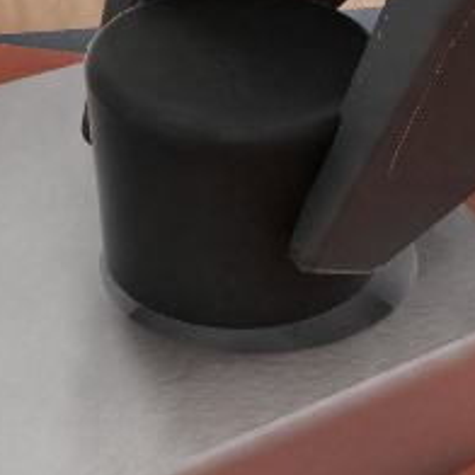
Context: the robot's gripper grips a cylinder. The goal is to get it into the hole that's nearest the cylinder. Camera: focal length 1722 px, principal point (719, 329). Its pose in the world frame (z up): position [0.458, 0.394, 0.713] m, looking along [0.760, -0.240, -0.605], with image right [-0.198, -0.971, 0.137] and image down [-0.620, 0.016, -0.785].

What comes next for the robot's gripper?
Move the cylinder 1.6 mm to the right. Then guide it straight in.

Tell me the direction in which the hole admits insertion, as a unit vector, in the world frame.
[0.00, 0.00, -1.00]

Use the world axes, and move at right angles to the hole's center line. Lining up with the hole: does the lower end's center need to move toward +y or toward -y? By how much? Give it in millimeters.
1.6 mm -y

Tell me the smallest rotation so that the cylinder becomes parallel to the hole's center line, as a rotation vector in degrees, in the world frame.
[0, 0, 0]

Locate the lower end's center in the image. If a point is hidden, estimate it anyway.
(245, 248)

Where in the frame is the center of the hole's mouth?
(261, 257)

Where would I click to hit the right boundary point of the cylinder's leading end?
(382, 246)

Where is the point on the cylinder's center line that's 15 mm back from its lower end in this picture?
(241, 129)

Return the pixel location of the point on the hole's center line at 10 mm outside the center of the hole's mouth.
(259, 180)

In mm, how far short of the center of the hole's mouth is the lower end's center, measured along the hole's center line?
2.0 mm

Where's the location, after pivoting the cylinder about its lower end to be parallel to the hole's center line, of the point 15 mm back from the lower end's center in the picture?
(241, 129)

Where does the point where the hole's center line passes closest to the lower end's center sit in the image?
(261, 242)

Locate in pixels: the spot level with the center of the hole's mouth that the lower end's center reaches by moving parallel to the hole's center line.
(246, 263)
